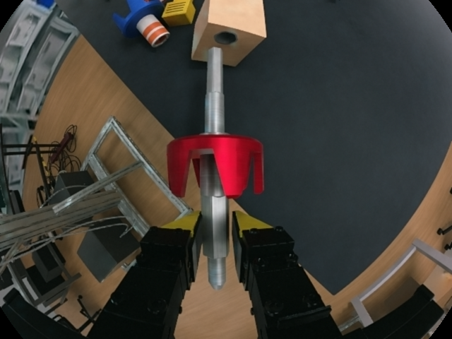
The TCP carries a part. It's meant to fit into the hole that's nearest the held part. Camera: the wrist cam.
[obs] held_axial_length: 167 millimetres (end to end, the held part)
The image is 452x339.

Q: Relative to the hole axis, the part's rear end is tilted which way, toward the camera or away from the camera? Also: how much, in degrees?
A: 6° toward

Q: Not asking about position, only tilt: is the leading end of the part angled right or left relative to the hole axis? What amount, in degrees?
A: 1° left
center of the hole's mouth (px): (225, 38)
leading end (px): (215, 50)
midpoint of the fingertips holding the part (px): (216, 217)
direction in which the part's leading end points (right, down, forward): [-0.01, -1.00, 0.02]
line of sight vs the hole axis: 53°
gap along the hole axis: 11.9 mm
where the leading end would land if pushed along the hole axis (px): (216, 38)
